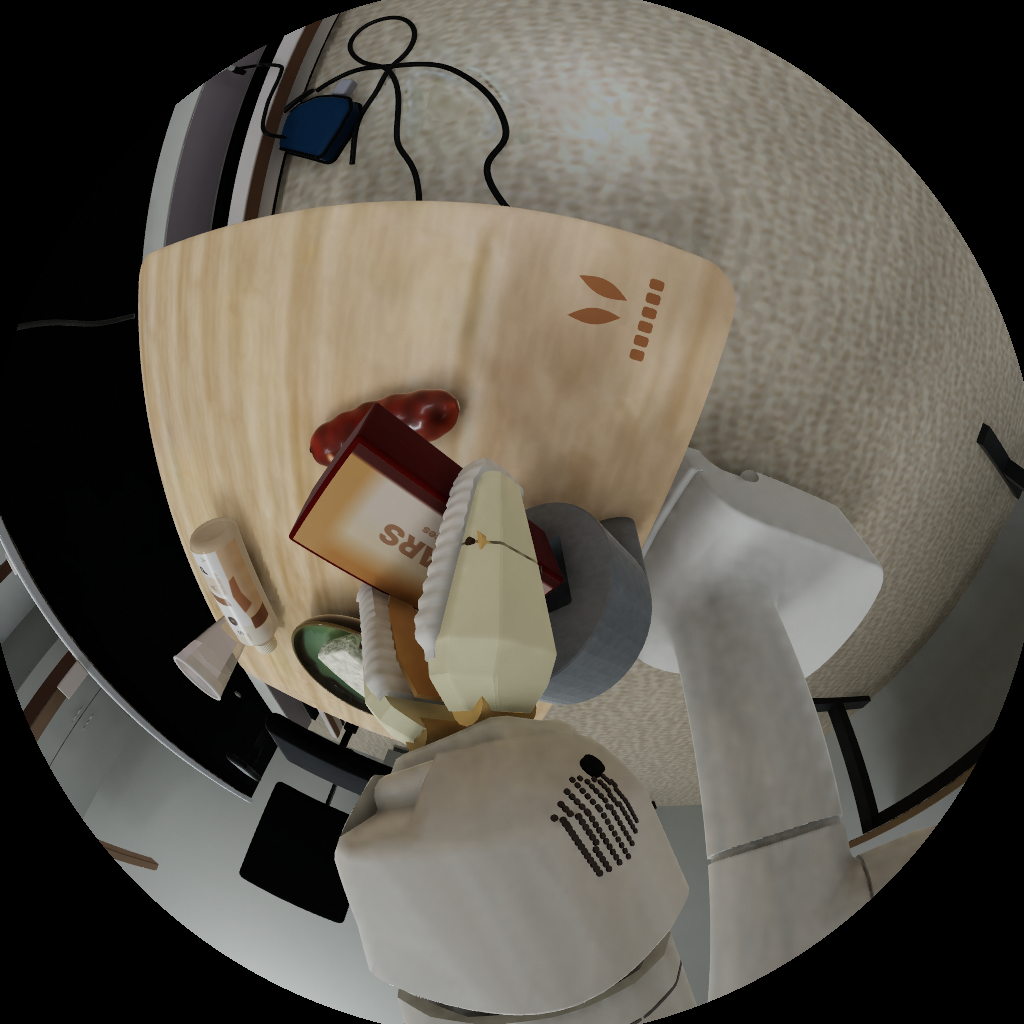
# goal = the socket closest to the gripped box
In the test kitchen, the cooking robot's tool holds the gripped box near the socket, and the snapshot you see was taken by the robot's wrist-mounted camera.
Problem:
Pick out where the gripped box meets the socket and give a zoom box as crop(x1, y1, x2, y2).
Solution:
crop(330, 350, 710, 730)
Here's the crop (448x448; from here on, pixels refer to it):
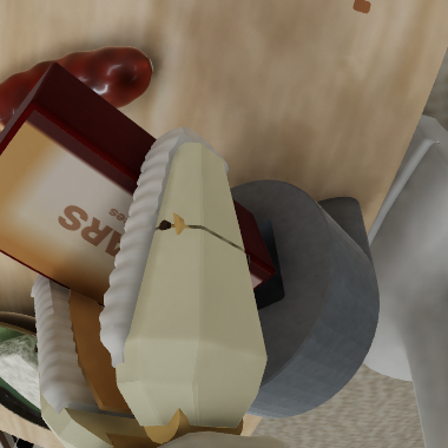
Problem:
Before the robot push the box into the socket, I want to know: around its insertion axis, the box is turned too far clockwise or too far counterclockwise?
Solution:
Too far counterclockwise
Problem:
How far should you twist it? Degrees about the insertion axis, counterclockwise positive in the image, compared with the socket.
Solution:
-12
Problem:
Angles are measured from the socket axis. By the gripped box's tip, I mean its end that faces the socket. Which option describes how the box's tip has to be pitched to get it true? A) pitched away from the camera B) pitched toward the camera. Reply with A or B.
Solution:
A
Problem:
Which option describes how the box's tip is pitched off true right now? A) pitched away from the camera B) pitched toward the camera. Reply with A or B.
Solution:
B
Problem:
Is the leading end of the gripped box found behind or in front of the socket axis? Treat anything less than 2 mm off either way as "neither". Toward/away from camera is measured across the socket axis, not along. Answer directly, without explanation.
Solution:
neither
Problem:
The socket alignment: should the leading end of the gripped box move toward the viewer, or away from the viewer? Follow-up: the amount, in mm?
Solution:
toward, 0.4 mm
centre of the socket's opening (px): (223, 282)
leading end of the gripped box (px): (218, 279)
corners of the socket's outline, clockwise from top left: (176, 269), (270, 217), (285, 298), (177, 343)
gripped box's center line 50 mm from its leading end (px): (137, 229)
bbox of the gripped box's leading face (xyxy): [172, 213, 278, 345]
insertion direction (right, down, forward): [0.64, 0.51, 0.57]
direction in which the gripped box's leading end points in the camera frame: [0.69, 0.53, 0.50]
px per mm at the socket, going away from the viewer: 1.4
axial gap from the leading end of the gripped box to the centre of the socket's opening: 3.5 mm
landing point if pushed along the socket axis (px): (223, 282)
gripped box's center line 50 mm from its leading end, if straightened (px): (141, 232)
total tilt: 5°
